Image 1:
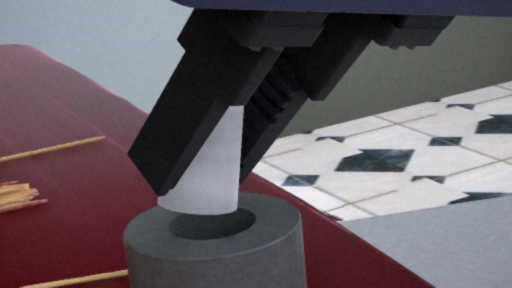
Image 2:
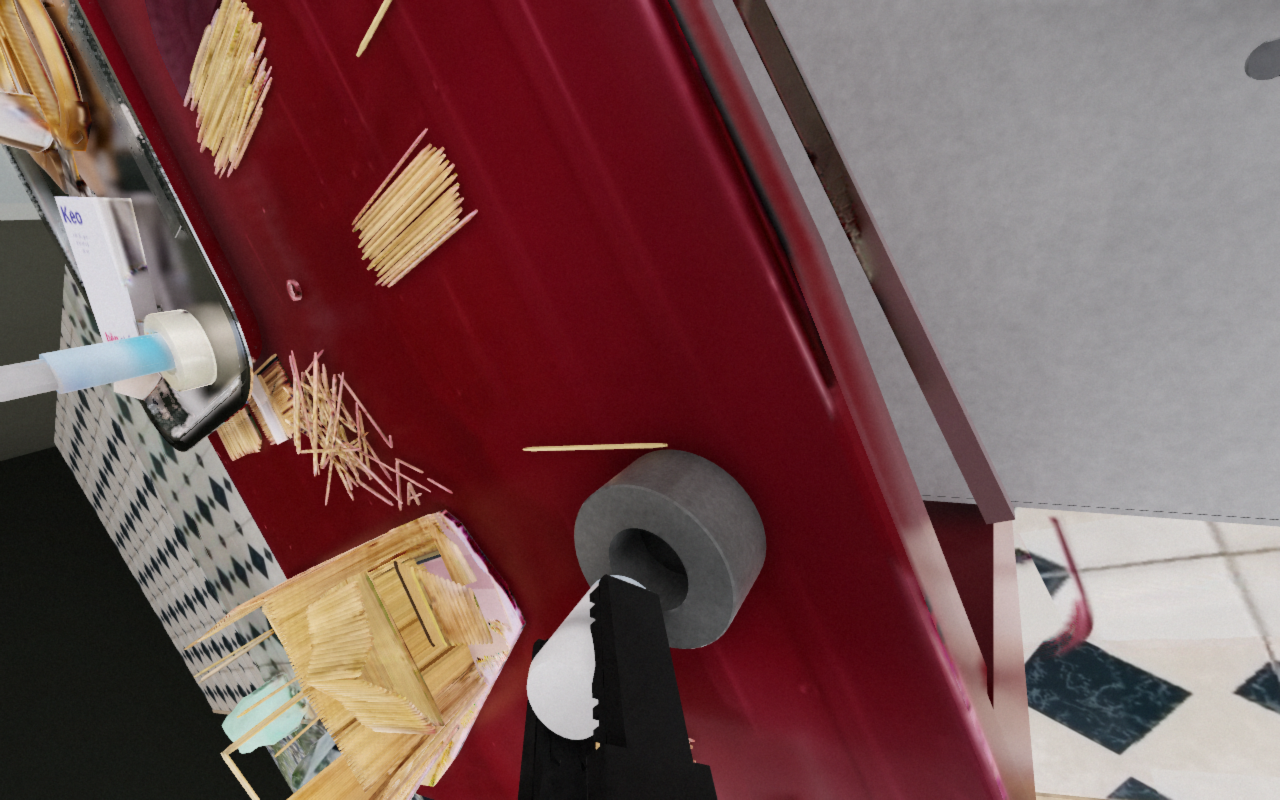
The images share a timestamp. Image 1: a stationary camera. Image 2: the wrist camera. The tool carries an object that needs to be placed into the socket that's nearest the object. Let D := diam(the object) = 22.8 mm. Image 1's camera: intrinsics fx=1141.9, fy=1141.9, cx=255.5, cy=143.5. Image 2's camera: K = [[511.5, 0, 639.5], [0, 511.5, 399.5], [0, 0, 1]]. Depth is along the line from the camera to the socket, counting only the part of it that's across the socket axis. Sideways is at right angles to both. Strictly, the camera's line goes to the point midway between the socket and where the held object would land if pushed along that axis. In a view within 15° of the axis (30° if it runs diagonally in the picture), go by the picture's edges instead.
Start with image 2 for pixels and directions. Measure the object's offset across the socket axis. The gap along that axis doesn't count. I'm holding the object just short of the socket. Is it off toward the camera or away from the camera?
It's off away from the camera.
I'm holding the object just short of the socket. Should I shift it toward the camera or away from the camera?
I should shift it toward the camera.
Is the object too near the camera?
No
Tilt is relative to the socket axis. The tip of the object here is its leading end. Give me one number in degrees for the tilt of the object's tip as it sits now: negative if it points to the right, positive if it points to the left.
+4°
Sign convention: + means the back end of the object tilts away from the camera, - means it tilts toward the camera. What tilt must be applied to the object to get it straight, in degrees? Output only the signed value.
+12
